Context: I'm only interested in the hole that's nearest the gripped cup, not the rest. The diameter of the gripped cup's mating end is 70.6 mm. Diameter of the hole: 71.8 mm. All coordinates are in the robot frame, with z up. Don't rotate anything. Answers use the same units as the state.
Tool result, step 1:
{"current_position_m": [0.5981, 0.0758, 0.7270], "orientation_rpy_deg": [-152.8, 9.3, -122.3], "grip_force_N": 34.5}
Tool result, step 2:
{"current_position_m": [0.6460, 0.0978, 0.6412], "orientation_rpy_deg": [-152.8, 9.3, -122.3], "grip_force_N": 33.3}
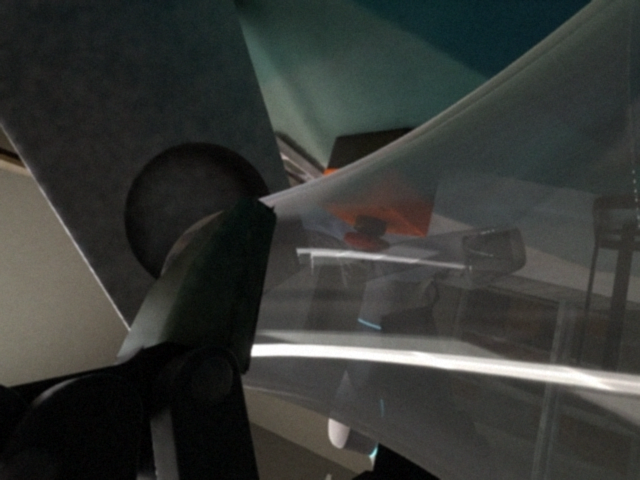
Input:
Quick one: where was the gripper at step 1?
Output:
[0.5981, 0.0758, 0.7270]
